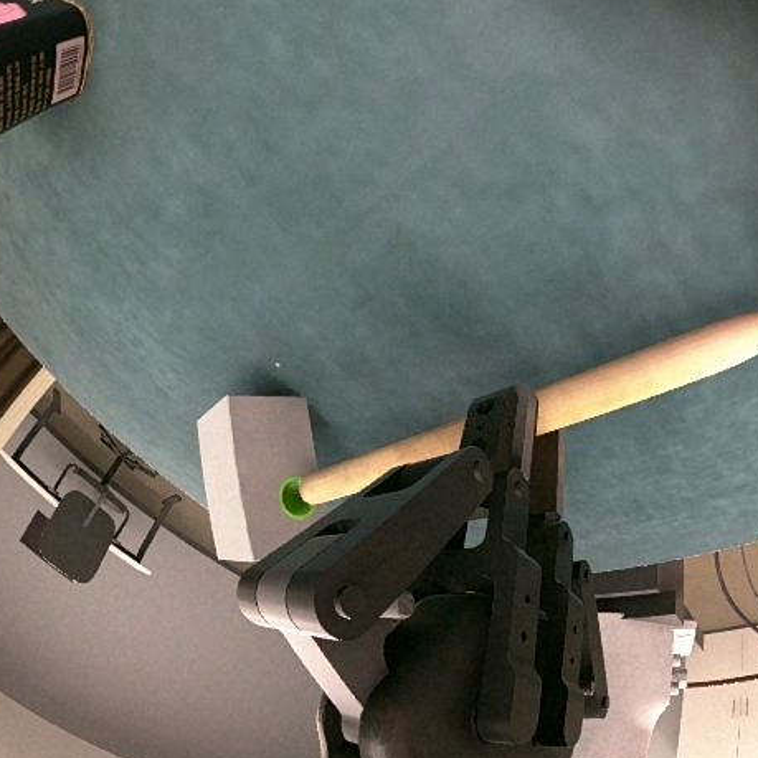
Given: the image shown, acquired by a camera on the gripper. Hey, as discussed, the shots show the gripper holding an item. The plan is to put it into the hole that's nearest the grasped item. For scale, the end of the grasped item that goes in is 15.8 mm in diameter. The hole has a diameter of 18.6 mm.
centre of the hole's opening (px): (297, 497)
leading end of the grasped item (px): (308, 490)
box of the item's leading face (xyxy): [297, 477, 318, 504]
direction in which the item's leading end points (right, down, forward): [-0.83, 0.35, 0.44]
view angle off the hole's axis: 29.3°
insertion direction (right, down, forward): [-0.75, 0.33, 0.57]
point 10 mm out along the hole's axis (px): (307, 495)
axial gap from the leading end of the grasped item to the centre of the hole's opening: 2.5 mm
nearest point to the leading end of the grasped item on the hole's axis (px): (300, 497)
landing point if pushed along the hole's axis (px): (305, 491)
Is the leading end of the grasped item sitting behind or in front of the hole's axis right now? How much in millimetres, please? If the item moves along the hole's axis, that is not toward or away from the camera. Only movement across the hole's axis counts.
behind, 5.6 mm
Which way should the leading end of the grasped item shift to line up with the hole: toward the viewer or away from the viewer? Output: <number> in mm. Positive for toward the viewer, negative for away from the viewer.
5.6
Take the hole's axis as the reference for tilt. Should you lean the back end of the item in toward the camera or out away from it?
toward
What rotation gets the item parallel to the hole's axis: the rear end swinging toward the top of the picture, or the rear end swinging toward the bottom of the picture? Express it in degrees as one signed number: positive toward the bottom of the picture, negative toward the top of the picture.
1.6
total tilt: 8.5°
